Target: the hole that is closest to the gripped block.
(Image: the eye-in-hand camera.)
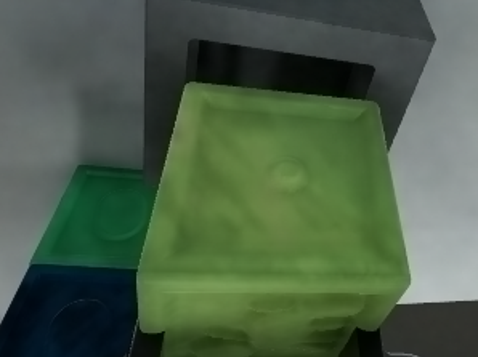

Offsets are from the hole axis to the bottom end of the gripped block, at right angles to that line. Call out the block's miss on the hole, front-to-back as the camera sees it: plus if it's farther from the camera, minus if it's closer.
+3 mm
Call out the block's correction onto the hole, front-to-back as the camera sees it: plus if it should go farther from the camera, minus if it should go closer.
-3 mm
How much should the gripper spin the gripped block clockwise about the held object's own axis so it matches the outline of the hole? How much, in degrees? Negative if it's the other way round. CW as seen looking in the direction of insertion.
1
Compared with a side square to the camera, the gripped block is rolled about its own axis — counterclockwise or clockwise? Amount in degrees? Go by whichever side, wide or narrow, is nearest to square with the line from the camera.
7 deg clockwise
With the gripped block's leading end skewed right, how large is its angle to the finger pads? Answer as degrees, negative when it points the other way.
0
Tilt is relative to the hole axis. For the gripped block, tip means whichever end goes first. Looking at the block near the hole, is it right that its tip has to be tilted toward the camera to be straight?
No
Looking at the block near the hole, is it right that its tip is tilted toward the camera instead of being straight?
Yes
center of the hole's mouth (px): x=271, y=119
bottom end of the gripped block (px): x=272, y=148
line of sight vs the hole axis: 43 deg
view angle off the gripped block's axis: 52 deg
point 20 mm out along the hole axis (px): x=268, y=167
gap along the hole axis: 10 mm
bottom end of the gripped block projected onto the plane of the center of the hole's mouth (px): x=274, y=126
